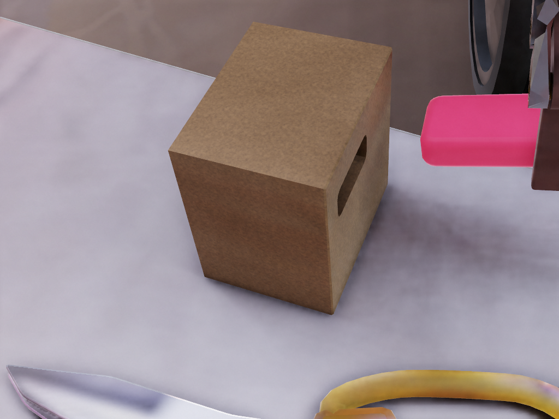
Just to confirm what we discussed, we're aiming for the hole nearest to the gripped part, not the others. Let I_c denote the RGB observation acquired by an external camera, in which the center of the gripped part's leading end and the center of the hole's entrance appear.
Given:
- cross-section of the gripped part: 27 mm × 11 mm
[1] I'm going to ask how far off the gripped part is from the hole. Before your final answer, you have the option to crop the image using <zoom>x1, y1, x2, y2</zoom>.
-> <zoom>220, 0, 540, 320</zoom>
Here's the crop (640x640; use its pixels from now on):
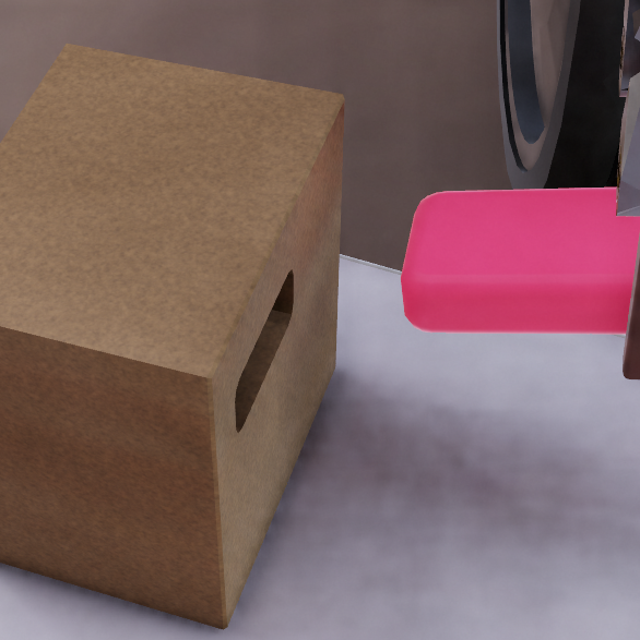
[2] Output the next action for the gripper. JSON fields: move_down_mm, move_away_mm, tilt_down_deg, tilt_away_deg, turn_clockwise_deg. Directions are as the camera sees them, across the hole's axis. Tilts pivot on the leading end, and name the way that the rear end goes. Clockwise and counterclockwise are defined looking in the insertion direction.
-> {"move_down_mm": 19.2, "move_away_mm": -15.3, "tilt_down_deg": 13, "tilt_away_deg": 1, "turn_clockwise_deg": -6}
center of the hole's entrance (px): (265, 350)
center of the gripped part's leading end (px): (408, 260)
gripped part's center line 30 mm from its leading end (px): (600, 258)
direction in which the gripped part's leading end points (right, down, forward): [-0.94, -0.02, 0.33]
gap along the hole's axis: 16.5 mm
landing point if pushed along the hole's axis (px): (312, 240)
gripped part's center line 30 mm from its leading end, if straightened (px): (594, 300)
